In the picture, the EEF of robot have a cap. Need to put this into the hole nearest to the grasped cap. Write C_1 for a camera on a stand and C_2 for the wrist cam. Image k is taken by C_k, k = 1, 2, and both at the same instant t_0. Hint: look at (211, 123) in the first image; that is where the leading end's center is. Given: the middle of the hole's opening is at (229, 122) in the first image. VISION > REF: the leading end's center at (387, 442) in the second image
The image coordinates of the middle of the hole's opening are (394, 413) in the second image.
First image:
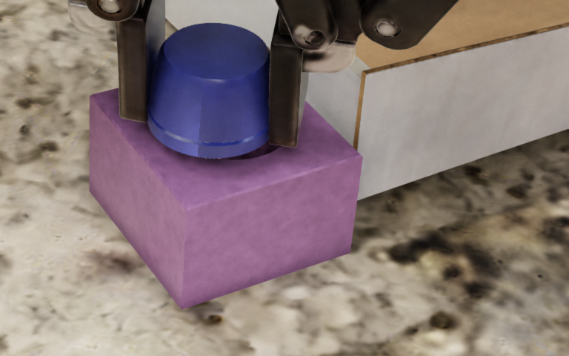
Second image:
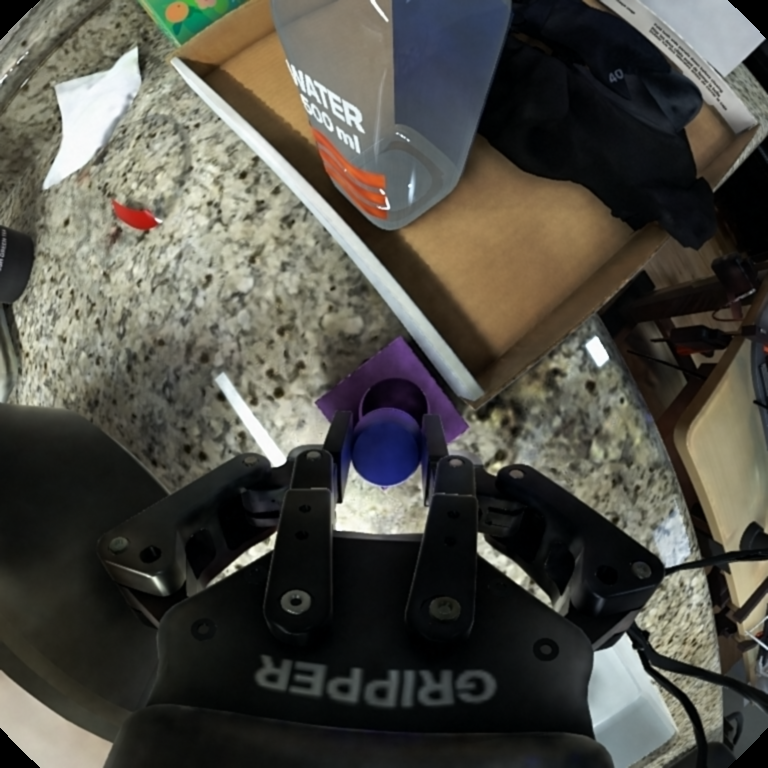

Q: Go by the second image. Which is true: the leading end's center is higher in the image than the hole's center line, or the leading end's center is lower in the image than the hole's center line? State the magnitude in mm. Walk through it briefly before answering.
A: Leading end at (387, 442), hole at (394, 413)
Gap along the axis ≈ 7.6 mm
Pushed straight in, it lands at (387, 439)
Its miss has a component of 26.2 px toward the bottom of the picture
Scale that way ≈ 2.14 px/mm
Offset = 26.2 / 2.14 = 12.2 mm
Answer: 12.2 mm lower
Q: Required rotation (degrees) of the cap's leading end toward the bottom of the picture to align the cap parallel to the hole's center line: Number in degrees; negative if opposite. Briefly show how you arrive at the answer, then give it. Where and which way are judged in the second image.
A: Leading end at (387, 442)
20 mm back along its center line: (385, 454)
If it were straight, that would be at (385, 453)
The difference has a component of 0.5 px toward the bottom of the picture
At about 2.5 px/mm, that's 0.5 / 2.5 = 0.2 mm
Its tail end leans asin(0.2 / 20) = 1° that way, so its leading end points toward the top of the picture
Answer: 1
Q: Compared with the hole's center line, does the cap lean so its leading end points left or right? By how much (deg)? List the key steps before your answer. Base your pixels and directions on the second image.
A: Leading end at (387, 442)
20 mm back along its center line: (385, 454)
If it were straight, that would be at (385, 453)
The difference has a component of 0.1 px left
At about 2.6 px/mm, that's 0.1 / 2.6 = 0.0 mm
Its tail end leans asin(0.0 / 20) = 0° that way
Answer: 0 degrees
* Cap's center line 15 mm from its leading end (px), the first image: (214, 73)
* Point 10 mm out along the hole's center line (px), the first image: (231, 90)
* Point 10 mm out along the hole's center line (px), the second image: (394, 416)
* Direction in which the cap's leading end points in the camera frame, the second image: [0.04, -0.06, 1.00]
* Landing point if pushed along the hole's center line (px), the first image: (210, 148)
